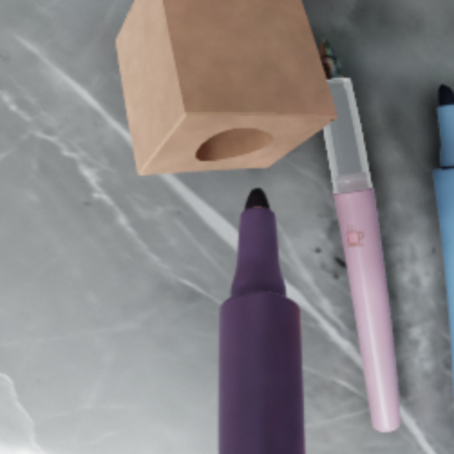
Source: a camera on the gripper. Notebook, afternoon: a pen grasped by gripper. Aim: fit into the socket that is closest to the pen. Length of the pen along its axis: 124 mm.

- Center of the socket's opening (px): (233, 145)
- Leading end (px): (257, 186)
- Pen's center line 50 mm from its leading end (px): (260, 433)
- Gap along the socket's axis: 11.3 mm
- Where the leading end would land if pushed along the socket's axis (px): (245, 137)
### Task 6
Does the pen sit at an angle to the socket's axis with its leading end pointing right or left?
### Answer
Right
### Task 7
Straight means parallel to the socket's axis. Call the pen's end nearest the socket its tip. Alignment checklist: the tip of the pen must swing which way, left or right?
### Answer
left
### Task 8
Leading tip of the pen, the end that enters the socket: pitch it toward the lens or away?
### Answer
Toward the lens
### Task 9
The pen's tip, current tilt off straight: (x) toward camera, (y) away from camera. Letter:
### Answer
y
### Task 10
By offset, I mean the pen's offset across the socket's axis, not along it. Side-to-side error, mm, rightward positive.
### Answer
2.9 mm
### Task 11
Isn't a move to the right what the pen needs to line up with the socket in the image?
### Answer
No
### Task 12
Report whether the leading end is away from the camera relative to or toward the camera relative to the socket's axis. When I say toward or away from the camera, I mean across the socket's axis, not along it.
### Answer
Toward
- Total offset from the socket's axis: 4.0 mm
